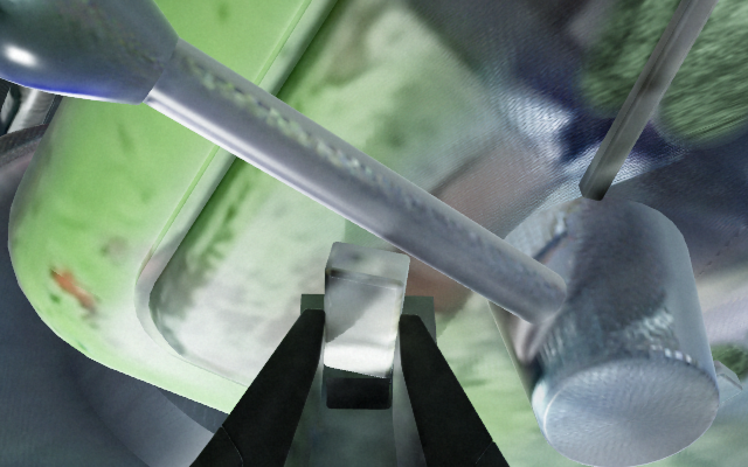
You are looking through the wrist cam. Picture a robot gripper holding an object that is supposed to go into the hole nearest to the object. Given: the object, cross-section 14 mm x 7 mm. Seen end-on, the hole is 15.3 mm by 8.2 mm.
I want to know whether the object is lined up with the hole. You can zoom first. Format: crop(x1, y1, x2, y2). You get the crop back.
crop(170, 137, 500, 467)
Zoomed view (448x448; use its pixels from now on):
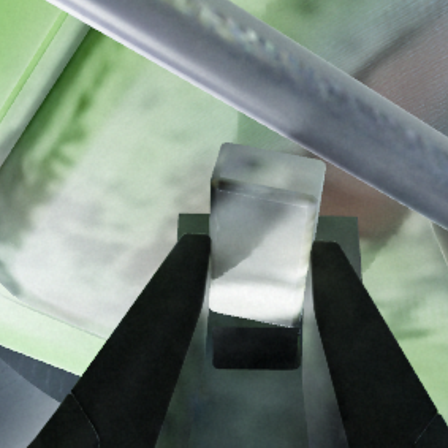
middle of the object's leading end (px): x=257, y=302
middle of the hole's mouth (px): x=256, y=348
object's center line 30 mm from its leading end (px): x=266, y=185
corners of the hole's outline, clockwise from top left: x=212, y=326, x=299, y=327, x=300, y=370, x=211, y=369
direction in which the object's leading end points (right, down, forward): [-0.06, 0.63, 0.77]
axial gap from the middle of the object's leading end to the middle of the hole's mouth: 25 mm
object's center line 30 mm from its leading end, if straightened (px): x=265, y=182
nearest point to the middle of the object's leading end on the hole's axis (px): x=261, y=268
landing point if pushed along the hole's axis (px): x=251, y=380
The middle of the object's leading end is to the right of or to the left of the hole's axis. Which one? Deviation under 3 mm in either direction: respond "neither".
neither
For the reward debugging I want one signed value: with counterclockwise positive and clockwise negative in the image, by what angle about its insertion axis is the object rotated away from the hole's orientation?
-12°
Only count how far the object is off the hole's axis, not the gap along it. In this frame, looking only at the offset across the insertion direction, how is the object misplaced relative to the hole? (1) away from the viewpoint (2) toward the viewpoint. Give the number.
2
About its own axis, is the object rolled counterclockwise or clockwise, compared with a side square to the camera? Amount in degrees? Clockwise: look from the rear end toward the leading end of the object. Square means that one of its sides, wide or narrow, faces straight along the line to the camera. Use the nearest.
clockwise, 8 deg
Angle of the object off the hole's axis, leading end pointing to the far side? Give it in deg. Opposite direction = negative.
1
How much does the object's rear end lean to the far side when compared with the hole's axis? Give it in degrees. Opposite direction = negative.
-1
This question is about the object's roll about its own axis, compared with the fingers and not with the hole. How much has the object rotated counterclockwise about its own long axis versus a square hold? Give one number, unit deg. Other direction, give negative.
-10
